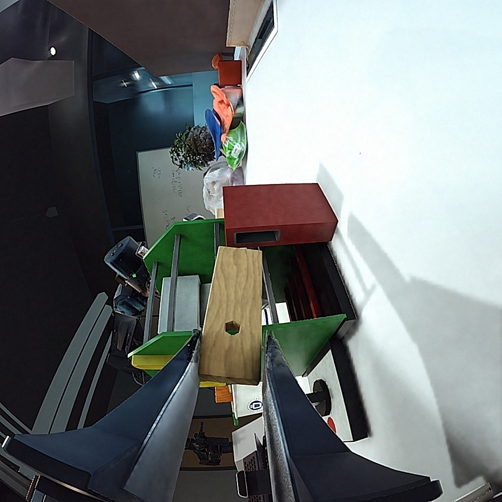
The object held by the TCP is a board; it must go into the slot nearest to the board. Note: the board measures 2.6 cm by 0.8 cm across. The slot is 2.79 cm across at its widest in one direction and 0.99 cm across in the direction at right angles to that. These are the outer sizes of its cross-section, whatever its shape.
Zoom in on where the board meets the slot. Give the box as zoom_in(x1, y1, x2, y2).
zoom_in(110, 190, 370, 450)
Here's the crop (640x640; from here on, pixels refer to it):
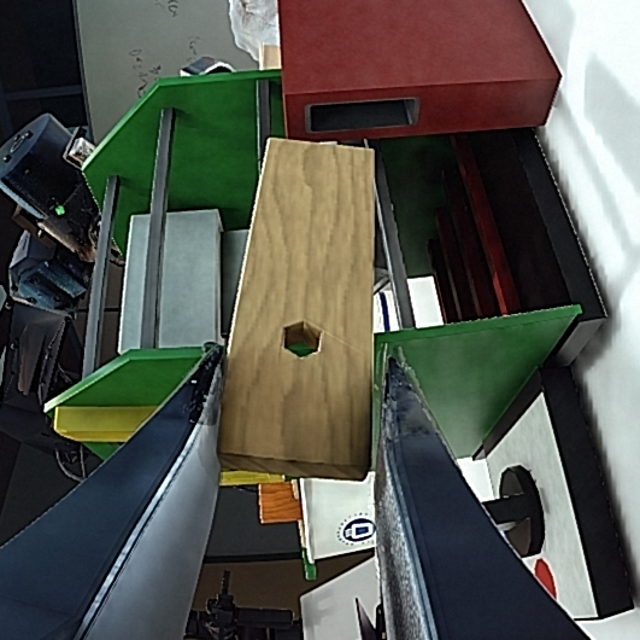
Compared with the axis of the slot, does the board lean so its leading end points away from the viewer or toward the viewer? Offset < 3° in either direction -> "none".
away
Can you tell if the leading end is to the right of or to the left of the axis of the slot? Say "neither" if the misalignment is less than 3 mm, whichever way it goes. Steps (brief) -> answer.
Leading end at x=320, y=154, slot at x=362, y=115
Gap along the axis ≈ 13.7 mm
Pushed straight in, it lands at x=315, y=114
Its miss has a component of 46.3 px to the left
Scale that way ≈ 3.78 px/mm
Offset = 46.3 / 3.78 = 12.2 mm
So: left
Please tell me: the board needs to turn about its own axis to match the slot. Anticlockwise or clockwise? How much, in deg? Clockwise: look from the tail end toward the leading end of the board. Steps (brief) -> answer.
Across its leading end, its midline runs from x=268, y=148 to x=372, y=159
Matched to the slot, that would run from x=268, y=152 to x=372, y=155
So it's rolled about 6° clockwise
So: anticlockwise, 6°
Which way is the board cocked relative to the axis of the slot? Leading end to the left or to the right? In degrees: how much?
right, 8°
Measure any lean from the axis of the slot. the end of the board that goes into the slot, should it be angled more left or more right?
left
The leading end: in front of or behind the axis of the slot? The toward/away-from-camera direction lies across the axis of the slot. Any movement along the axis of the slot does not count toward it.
in front
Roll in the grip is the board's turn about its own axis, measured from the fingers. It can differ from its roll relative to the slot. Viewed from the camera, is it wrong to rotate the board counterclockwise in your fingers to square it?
No
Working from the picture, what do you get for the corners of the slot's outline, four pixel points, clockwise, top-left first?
x=309, y=105, x=415, y=98, x=412, y=124, x=310, y=132
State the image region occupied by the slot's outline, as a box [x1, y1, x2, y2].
[309, 98, 415, 132]
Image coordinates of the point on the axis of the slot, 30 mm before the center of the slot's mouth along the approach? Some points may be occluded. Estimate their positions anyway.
x=379, y=206
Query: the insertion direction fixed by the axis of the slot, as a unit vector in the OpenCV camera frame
[-0.12, -0.74, 0.66]
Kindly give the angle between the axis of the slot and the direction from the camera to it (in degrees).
46°
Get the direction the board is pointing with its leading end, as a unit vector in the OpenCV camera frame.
[0.03, -0.64, 0.77]
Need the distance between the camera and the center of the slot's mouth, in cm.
16.5 cm
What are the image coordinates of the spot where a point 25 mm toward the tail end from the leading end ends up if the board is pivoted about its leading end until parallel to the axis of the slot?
x=330, y=238
